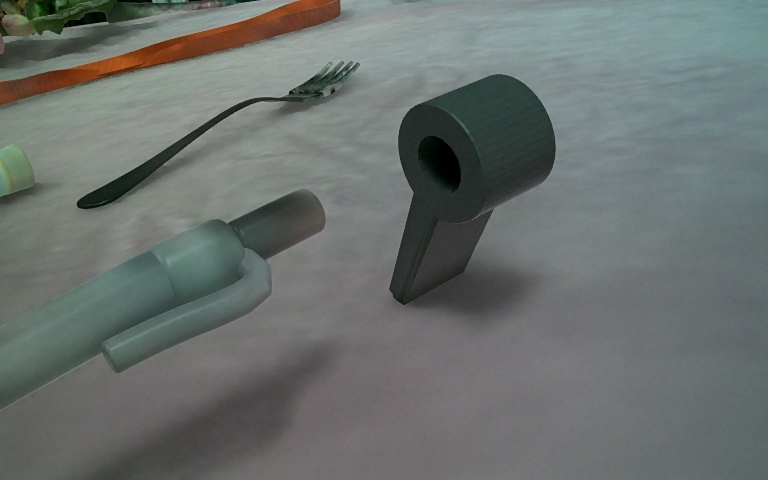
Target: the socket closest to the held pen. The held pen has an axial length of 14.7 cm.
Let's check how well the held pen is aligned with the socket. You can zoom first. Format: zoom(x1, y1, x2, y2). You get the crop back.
zoom(160, 10, 570, 420)
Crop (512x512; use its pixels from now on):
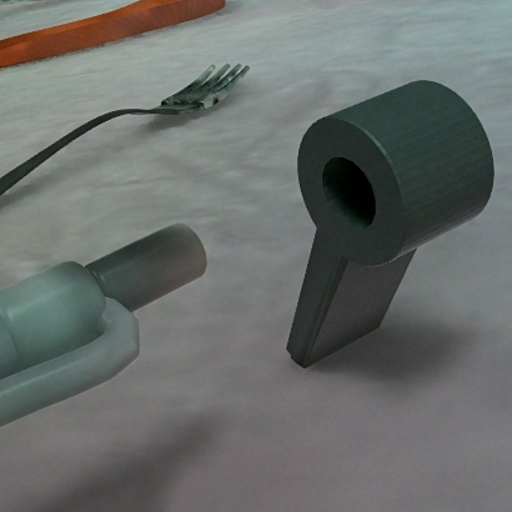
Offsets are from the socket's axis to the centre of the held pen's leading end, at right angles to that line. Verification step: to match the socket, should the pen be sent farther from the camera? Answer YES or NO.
NO
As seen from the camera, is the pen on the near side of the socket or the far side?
far
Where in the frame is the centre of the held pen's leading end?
(193, 246)
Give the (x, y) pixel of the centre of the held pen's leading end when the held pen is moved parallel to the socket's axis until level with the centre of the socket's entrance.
(329, 186)
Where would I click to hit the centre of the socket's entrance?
(348, 193)
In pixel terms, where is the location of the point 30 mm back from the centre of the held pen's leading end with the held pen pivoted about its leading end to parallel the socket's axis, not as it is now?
(44, 313)
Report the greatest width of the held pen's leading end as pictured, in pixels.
59 px
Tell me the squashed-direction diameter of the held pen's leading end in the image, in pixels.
27 px
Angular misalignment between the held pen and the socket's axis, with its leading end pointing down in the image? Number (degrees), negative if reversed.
-3
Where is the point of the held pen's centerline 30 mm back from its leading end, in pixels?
(48, 323)
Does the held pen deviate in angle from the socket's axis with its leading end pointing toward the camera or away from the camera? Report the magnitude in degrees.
Toward, 1°
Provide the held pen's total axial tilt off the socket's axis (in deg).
4°
